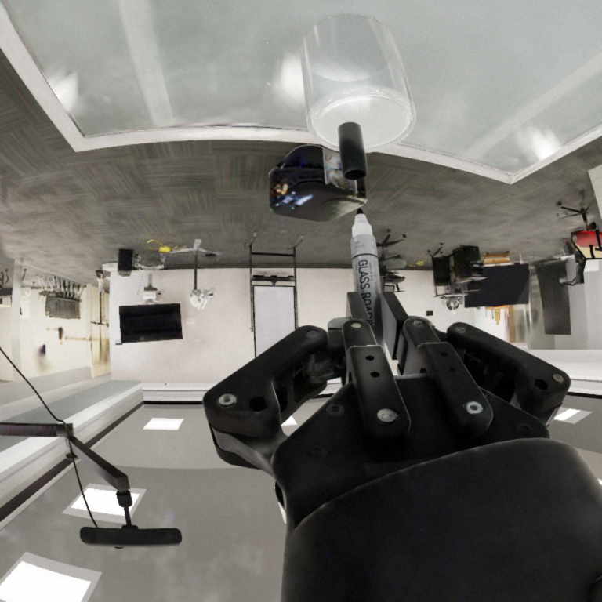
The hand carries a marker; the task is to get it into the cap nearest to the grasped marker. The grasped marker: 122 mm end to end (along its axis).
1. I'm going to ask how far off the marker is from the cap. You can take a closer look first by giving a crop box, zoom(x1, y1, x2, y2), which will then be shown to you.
zoom(320, 160, 420, 260)
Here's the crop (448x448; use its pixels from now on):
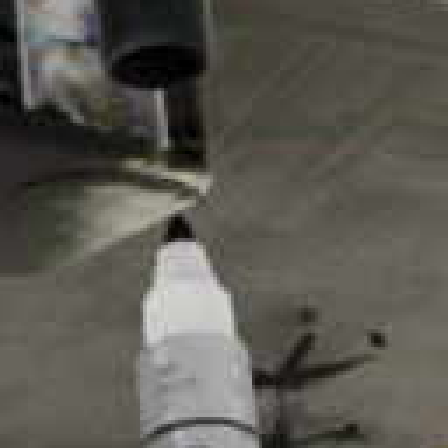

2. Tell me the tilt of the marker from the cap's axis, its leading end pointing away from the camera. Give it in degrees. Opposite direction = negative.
13

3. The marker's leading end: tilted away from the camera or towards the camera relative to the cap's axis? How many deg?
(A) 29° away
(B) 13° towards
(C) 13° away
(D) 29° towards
C

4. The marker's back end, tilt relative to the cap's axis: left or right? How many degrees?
1° right

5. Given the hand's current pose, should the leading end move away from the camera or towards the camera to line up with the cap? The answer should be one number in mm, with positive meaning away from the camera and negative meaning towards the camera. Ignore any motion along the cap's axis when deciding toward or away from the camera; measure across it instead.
-10

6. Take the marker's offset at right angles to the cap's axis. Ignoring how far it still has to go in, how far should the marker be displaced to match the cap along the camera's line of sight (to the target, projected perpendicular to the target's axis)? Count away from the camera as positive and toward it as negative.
-10 mm
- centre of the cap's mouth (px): (158, 66)
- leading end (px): (177, 216)
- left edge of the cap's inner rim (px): (111, 70)
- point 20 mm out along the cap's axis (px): (171, 190)
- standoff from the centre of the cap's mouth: 20 mm
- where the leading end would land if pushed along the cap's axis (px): (163, 96)
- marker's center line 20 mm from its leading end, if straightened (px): (189, 345)
